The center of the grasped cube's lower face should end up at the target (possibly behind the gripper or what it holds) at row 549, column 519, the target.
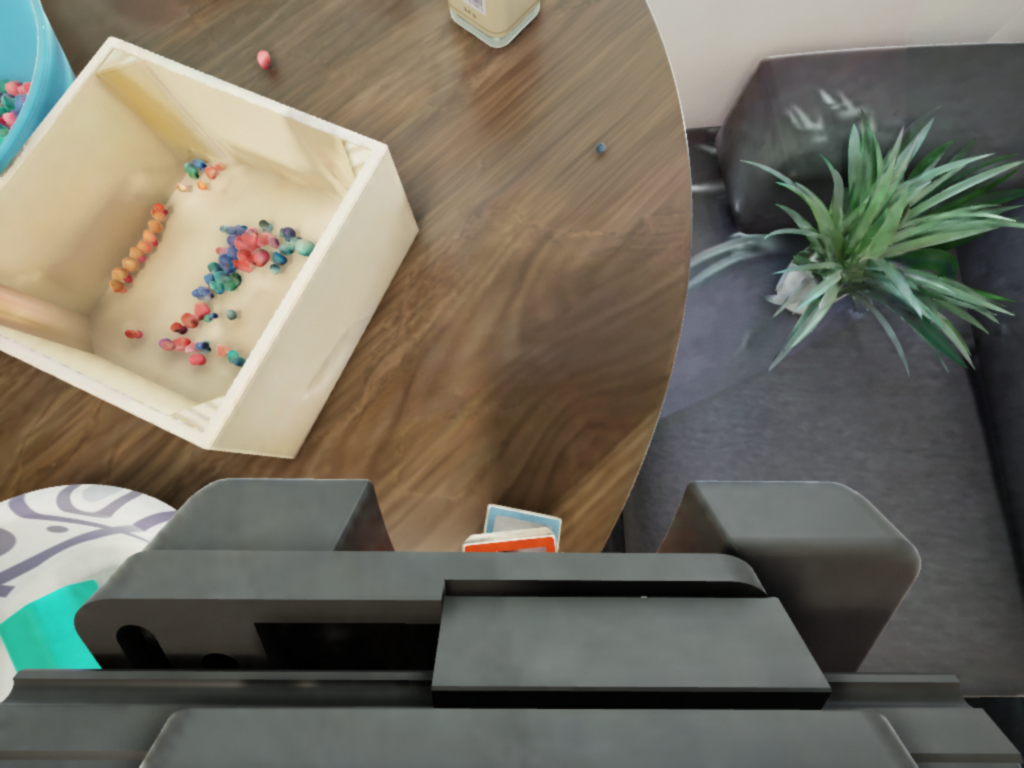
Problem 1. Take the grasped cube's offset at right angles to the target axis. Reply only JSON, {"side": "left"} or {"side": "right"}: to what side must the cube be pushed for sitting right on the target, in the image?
{"side": "right"}
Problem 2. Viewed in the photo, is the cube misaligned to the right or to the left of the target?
Left
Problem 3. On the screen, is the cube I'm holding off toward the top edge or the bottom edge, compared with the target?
bottom
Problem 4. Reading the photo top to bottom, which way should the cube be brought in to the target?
Toward the top
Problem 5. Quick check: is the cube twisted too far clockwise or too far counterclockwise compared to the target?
counterclockwise
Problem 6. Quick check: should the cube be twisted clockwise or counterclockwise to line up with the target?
clockwise
